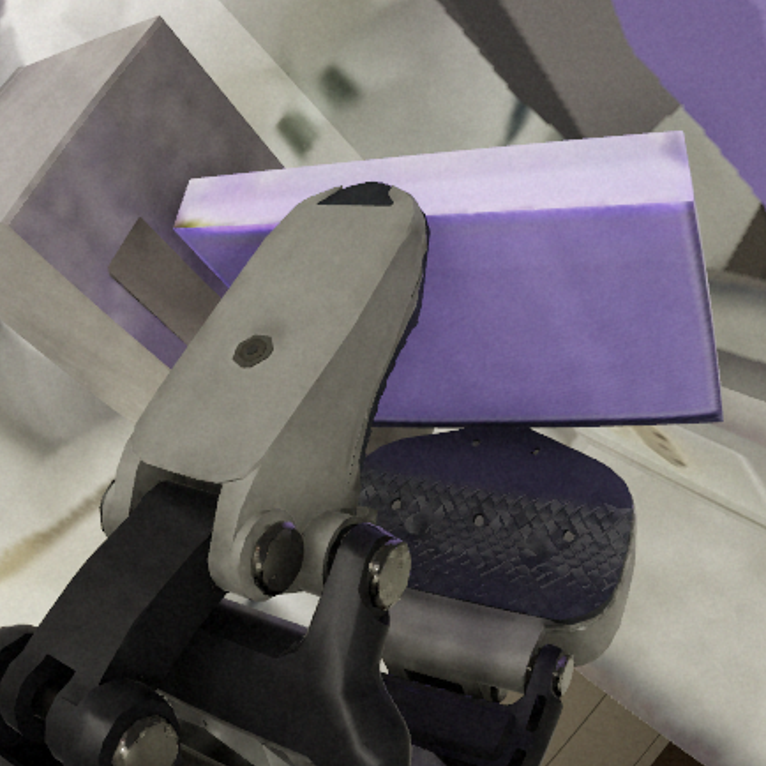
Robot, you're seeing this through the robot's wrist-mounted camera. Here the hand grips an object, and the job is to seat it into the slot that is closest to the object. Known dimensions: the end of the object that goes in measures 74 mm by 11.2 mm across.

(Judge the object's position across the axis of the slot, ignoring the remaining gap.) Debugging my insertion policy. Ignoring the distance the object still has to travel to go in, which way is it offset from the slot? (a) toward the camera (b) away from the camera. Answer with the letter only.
b
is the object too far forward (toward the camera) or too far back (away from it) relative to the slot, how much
too far back, 1.6 mm
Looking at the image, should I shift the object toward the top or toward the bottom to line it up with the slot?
Shift it toward the bottom of the image.
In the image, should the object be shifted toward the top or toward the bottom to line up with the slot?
Toward the bottom
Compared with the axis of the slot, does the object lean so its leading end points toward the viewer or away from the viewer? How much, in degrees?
toward, 12°
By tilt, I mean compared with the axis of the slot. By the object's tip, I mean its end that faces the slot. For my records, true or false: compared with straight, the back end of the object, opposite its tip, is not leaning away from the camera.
False
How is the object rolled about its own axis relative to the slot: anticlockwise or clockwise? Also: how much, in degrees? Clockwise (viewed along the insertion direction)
anticlockwise, 3°
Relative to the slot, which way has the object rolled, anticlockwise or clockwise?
anticlockwise
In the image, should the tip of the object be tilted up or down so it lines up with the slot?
up
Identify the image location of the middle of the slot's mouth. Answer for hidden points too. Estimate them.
(249, 361)
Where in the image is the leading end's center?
(284, 322)
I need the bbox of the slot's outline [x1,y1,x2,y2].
[117, 217, 351, 468]
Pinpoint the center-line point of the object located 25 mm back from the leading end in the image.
(403, 318)
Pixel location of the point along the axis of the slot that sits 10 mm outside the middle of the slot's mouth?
(285, 366)
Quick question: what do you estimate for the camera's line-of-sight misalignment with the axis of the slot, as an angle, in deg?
43°
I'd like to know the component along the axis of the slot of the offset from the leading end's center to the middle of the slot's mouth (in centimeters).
0.73 cm
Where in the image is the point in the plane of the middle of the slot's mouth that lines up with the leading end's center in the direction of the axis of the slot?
(259, 320)
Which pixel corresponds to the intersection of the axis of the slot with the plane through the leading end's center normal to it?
(275, 364)
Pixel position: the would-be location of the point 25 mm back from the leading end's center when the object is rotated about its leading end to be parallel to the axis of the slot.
(387, 329)
